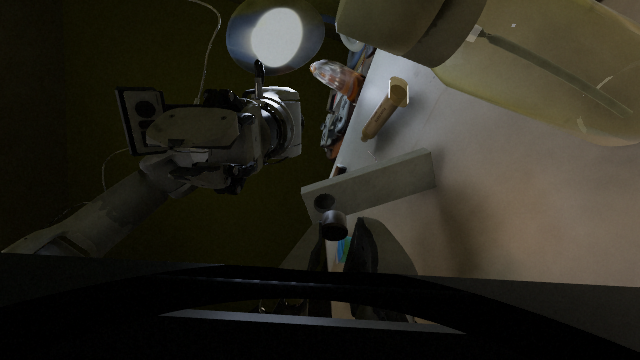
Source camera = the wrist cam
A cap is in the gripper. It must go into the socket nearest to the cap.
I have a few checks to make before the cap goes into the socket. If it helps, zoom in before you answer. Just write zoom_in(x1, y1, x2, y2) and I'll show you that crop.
zoom_in(270, 160, 370, 260)
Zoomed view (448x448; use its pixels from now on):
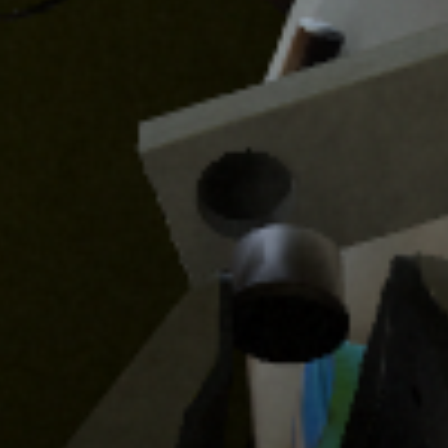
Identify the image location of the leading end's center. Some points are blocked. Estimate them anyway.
[287, 260]
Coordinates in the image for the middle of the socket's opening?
[246, 195]
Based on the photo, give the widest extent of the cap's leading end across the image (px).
112 px
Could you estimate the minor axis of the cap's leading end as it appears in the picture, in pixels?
68 px
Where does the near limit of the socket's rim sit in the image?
[238, 150]
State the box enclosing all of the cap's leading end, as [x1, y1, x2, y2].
[231, 225, 342, 293]
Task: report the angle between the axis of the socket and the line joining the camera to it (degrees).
27.9 deg
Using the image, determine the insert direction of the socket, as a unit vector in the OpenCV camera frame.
[-0.05, -0.38, 0.92]
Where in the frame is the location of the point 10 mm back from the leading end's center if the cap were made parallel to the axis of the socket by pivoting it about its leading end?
[295, 302]
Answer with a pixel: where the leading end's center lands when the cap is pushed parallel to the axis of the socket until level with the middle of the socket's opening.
[268, 169]
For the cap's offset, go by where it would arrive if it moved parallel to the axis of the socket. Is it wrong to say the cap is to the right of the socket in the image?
No
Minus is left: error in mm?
4.1 mm
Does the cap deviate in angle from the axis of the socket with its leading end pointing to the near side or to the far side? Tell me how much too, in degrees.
Near side, 21.1 deg
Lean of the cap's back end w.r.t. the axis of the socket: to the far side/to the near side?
Far side
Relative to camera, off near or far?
Near
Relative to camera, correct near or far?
Far
